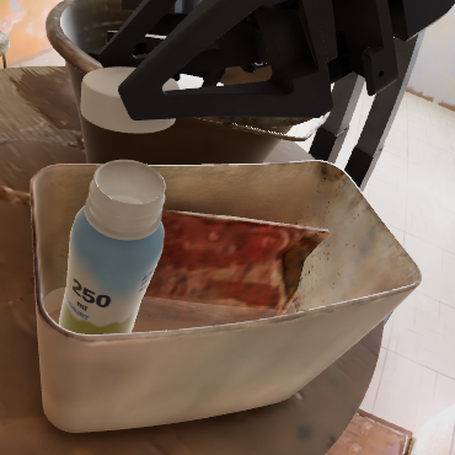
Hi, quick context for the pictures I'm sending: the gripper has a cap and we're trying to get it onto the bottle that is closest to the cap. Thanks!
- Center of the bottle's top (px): (129, 180)
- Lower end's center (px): (128, 112)
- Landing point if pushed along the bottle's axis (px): (116, 181)
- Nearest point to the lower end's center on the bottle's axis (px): (143, 112)
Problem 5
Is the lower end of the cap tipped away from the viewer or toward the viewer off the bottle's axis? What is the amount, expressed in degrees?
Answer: 7° toward
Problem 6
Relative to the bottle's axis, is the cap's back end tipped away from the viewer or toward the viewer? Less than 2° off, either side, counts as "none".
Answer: Away
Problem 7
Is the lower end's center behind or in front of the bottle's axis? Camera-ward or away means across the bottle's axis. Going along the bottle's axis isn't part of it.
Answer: In front
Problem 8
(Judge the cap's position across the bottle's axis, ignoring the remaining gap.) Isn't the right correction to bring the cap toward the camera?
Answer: No
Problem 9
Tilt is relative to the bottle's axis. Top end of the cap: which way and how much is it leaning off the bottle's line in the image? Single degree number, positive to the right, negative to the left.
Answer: -4°
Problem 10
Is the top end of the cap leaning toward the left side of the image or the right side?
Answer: Left side
